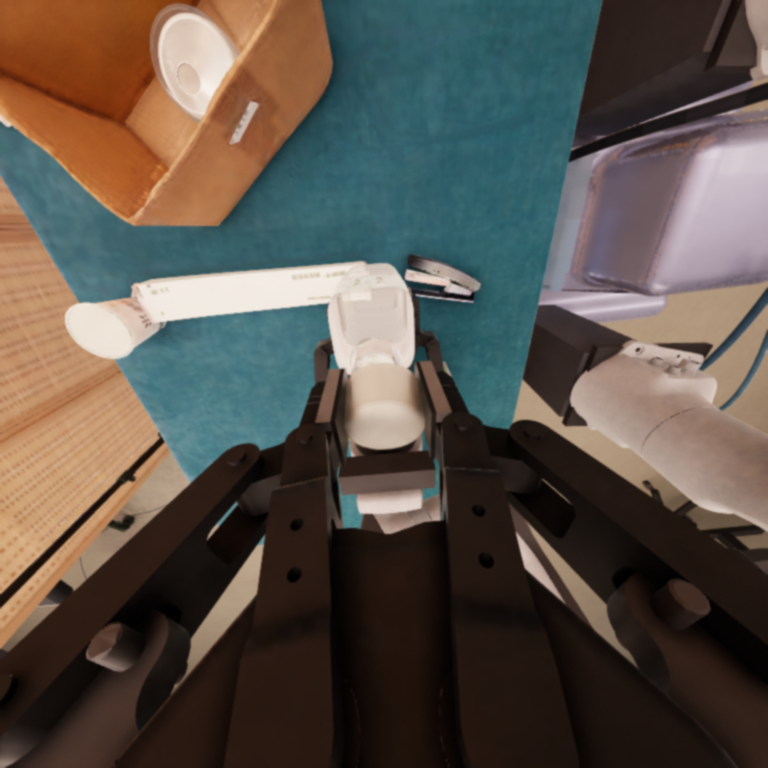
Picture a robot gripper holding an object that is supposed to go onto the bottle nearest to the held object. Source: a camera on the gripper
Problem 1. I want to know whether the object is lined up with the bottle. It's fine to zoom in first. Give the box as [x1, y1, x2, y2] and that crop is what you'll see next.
[300, 320, 450, 470]
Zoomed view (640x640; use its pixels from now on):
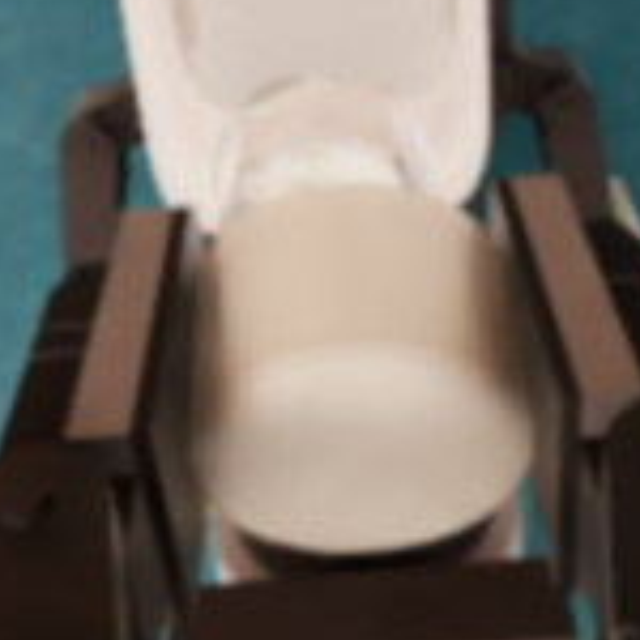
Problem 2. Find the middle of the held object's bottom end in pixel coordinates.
(352, 298)
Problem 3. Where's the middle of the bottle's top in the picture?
(324, 233)
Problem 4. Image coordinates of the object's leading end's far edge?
(354, 394)
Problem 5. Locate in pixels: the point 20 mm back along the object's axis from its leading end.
(363, 461)
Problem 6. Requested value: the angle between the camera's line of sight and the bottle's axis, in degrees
28°
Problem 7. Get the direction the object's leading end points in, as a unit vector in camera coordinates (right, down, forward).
[-0.05, -0.73, 0.69]
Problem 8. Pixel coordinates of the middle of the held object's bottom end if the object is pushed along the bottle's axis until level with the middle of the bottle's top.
(346, 213)
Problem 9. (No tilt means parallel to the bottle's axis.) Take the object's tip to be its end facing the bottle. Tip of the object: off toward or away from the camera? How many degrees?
Toward, 17°
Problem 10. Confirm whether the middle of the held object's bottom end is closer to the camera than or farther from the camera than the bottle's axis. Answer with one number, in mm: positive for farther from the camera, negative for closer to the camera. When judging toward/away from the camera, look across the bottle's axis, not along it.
-2.6
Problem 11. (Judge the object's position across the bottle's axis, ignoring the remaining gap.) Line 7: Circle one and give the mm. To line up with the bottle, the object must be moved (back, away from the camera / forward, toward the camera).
Back, away from the camera, 2.6 mm
